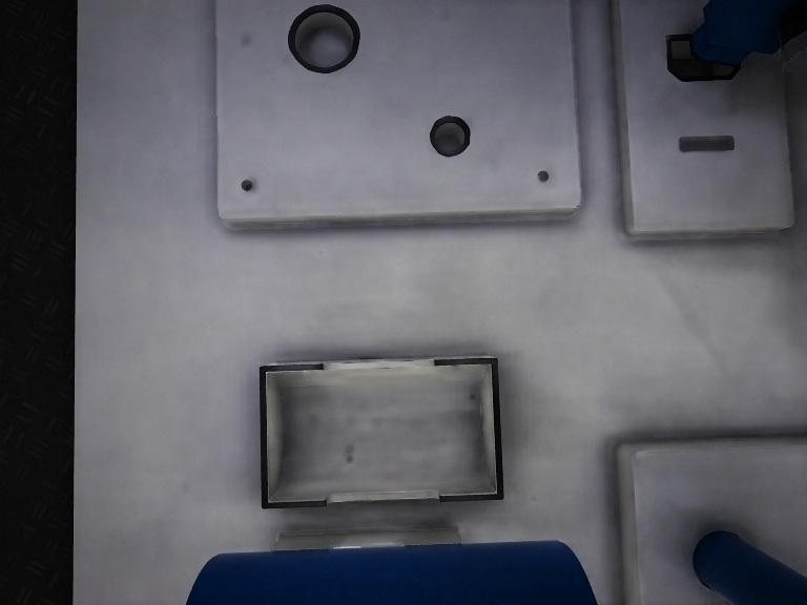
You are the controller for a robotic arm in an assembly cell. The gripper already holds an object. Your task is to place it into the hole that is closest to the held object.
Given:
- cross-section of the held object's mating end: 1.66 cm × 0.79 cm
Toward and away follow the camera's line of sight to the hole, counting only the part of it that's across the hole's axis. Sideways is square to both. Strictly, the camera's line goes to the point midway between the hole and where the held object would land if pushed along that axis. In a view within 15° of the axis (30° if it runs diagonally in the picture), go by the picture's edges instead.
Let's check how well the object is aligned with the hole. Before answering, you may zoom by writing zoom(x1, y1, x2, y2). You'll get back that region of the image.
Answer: zoom(617, 0, 807, 190)
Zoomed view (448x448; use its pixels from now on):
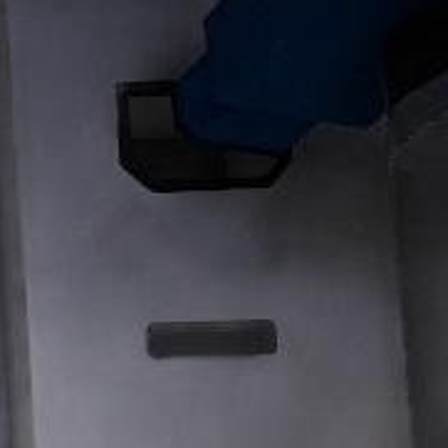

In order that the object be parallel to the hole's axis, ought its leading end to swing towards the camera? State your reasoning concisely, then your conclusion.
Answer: If it were straight, the object would be seen about 40° from end-on
It's seen about 55° from end-on
Its back end leans 55 - 40 = 15° away from the camera, so its leading end points towards the camera
Answer: no

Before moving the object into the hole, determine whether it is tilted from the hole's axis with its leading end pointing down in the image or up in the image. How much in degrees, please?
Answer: down, 1 deg

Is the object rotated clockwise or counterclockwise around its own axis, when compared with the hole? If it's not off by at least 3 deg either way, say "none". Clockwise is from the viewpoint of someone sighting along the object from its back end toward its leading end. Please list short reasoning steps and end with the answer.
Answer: Across its leading end, its midline runs from [226, 98] to [234, 151]
Matched to the hole, that would run from [224, 98] to [236, 151]
So it's rolled about 4° clockwise
Answer: clockwise

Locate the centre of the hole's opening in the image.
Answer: [205, 135]

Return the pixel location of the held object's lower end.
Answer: [230, 124]

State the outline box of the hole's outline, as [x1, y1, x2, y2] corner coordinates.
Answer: [128, 90, 280, 179]

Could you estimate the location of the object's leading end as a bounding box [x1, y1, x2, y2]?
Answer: [170, 89, 288, 157]

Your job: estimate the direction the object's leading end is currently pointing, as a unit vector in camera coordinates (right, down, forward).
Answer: [-0.19, 0.24, 0.95]

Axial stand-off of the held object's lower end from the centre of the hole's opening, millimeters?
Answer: 4.6 mm

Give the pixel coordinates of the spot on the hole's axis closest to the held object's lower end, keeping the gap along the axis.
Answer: [226, 115]
